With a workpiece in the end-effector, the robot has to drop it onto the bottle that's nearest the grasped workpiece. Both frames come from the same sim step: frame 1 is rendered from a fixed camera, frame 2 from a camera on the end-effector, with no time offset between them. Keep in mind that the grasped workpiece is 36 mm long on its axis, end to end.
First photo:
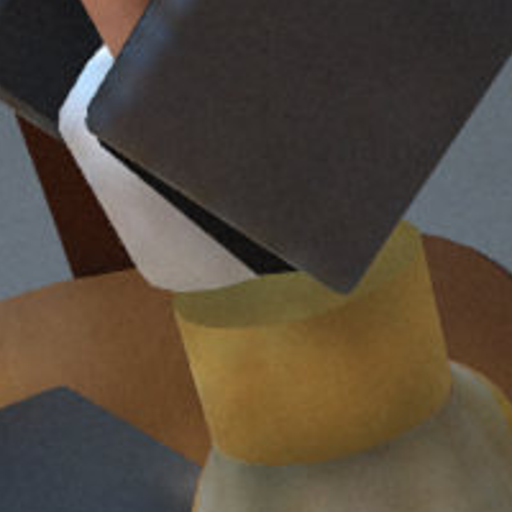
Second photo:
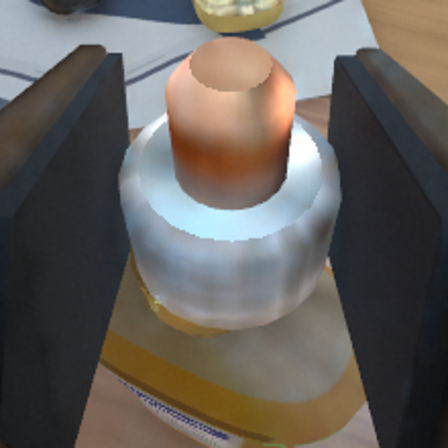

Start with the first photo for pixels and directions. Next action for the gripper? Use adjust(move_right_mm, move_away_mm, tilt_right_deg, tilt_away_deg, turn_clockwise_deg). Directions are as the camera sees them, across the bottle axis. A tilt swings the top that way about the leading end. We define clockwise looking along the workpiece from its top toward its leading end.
adjust(0.0, -5.6, 11, 5, 0)
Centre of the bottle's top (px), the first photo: (295, 268)
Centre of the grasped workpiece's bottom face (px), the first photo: (276, 194)
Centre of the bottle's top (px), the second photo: (201, 244)
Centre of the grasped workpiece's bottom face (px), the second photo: (231, 243)
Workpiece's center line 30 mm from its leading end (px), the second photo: (230, 104)
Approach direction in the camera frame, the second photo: [-0.02, 0.37, 0.93]
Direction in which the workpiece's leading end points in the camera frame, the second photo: [-0.02, 0.56, 0.83]
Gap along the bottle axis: 5.9 mm
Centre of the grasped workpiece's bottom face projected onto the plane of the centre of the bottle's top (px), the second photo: (231, 255)
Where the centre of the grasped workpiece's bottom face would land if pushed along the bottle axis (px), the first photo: (290, 248)
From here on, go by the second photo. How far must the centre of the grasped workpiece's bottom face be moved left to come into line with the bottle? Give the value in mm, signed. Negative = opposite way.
+5.0
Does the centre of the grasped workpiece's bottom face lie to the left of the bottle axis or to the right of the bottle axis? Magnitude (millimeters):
Right, 5.0 mm
